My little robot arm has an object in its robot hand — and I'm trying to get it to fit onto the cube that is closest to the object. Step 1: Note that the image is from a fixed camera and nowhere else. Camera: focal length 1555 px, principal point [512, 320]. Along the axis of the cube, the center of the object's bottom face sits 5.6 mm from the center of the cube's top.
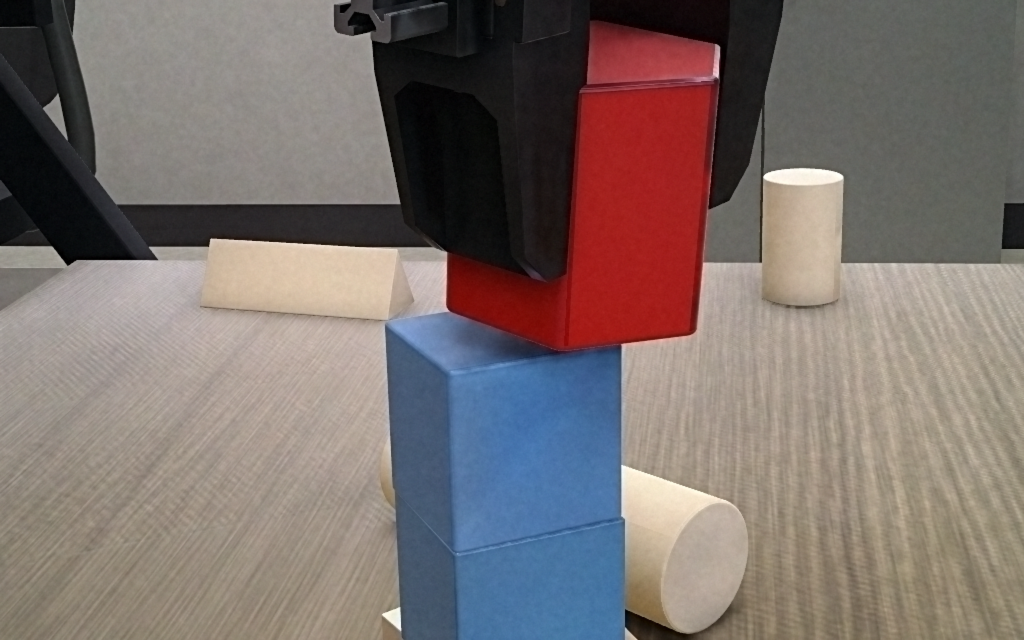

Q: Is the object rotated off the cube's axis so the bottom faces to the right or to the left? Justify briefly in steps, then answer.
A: Bottom at [577, 296]
30 mm back along its center line: [587, 117]
If it were straight, that would be at [573, 112]
The difference has a component of 13.3 px to the right
At about 6.44 px/mm, that's 13.3 / 6.44 = 2.1 mm
Its back end leans asin(2.1 / 30) = 4° that way, so its bottom points to the left
=> left
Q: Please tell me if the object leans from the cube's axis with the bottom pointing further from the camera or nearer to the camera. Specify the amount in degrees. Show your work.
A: If it were straight, the object would be seen about 74° from end-on
It's seen about 68° from end-on
Its back end leans 74 - 68 = 6° nearer to the camera, so its bottom points further from the camera
=> further, 6°
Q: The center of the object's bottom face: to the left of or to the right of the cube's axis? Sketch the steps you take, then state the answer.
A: Bottom at [577, 296], cube at [500, 329]
Gap along the axis ≈ 5.6 mm
Pushed straight on, it lands at [577, 329]
Its miss has a component of 77.8 px to the right
Scale that way ≈ 6.12 px/mm
Offset = 77.8 / 6.12 = 12.7 mm
=> right
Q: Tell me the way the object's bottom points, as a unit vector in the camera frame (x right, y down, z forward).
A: [-0.04, 0.92, 0.40]
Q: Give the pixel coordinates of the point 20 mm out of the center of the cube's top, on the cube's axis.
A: [495, 210]
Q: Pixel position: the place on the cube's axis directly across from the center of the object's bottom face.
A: [498, 297]
